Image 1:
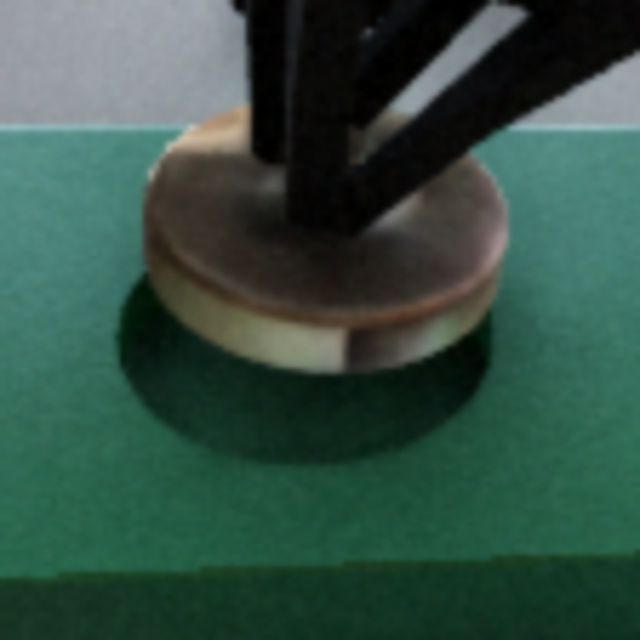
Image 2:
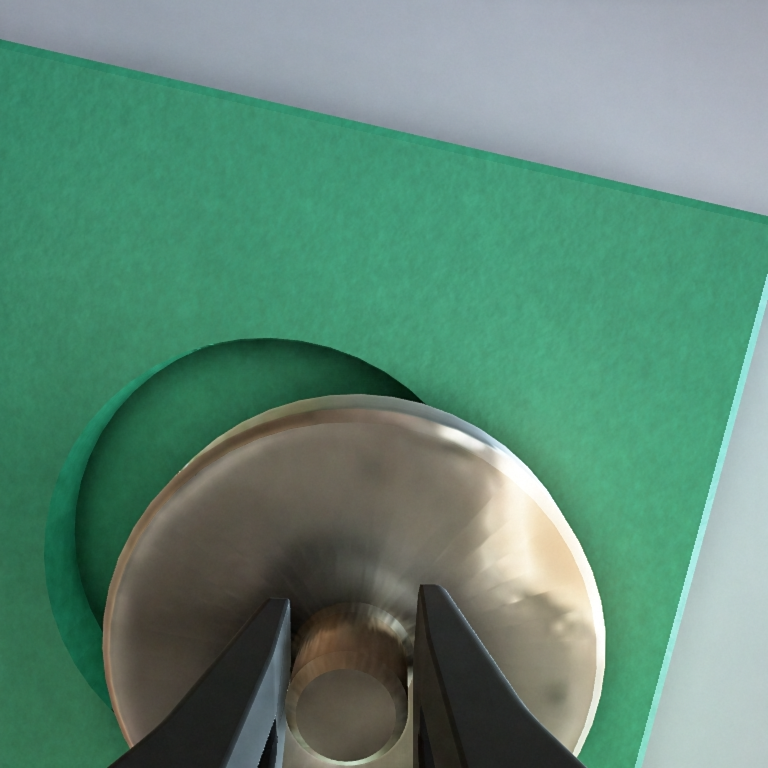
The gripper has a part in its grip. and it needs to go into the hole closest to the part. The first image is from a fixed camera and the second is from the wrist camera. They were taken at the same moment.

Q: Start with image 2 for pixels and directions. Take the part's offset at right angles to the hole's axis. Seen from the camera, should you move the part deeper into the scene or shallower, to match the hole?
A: Shallower
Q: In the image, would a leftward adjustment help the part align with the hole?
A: Yes
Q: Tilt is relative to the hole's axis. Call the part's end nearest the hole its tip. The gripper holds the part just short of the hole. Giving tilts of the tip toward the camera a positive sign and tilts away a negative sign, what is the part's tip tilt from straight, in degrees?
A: +3.5°
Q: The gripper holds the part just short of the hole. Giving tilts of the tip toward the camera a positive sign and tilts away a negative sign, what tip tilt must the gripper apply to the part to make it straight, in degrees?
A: -3.5°
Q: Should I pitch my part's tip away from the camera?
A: Yes.
